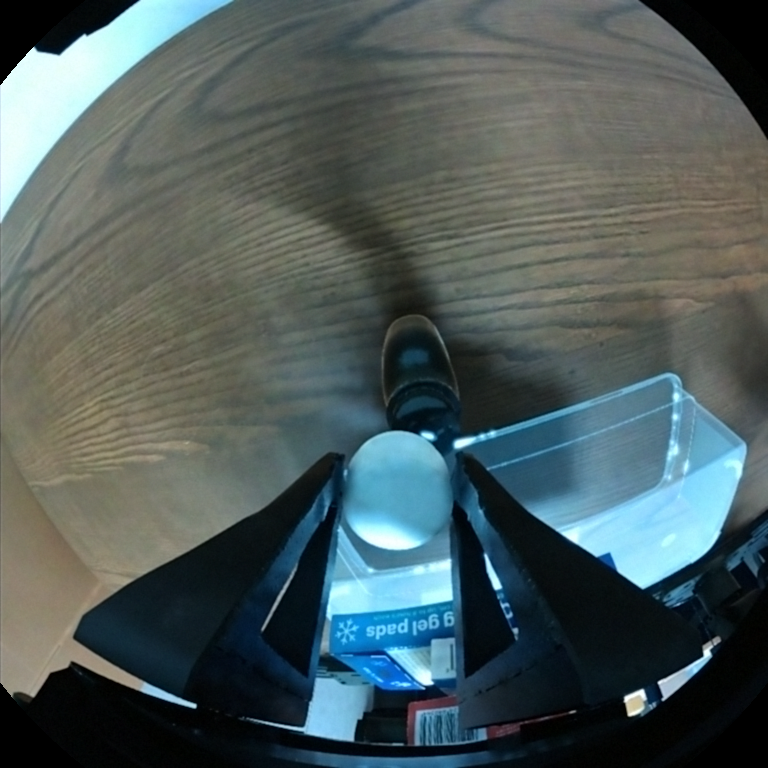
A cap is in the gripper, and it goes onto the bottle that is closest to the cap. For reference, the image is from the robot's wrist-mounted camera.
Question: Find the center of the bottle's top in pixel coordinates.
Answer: (425,434)

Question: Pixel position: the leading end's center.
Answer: (397,473)

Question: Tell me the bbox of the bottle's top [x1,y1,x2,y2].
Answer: [391, 402, 460, 462]

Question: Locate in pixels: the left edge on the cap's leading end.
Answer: (351,474)

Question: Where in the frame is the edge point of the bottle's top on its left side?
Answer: (391,435)

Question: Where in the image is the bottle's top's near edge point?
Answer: (425,402)

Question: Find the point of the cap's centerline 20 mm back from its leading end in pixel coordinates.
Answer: (398,506)

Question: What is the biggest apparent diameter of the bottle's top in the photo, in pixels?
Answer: 69 px

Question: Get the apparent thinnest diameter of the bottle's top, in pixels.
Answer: 59 px

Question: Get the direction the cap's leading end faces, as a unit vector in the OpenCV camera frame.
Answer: [0.03, -0.19, 0.98]

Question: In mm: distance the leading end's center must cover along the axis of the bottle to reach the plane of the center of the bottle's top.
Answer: 15.8 mm

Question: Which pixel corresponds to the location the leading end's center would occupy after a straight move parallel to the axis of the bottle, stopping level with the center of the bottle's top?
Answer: (398,447)

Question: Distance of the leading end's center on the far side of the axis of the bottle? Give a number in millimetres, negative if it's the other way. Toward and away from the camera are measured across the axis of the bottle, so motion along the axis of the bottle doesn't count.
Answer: 5.1

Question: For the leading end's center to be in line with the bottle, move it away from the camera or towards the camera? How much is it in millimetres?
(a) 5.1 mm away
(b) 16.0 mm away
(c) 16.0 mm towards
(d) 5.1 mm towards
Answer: d

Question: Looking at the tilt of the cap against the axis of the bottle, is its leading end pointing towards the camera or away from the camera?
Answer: Away

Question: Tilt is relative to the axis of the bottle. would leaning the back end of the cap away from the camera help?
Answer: yes

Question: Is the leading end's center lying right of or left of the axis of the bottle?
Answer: Left

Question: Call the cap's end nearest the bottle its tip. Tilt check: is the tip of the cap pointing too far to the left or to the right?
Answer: left

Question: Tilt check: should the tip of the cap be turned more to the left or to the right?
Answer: right

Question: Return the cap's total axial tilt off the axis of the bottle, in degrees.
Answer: 10°
